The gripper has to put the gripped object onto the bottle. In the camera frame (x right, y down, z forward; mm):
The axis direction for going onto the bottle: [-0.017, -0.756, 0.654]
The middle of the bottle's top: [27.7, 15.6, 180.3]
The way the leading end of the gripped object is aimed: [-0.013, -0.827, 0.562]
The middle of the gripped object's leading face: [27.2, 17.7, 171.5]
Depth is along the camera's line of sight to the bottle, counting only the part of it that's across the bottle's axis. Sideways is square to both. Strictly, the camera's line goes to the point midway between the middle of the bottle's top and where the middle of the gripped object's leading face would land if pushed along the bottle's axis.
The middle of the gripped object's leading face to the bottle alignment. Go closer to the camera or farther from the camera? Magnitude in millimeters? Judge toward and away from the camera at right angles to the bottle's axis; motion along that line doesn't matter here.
farther, 5.4 mm

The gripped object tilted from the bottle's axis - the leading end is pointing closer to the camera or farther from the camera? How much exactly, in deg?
closer, 7 degrees

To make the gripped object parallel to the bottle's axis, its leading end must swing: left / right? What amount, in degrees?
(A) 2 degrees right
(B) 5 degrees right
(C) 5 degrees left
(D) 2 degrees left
D
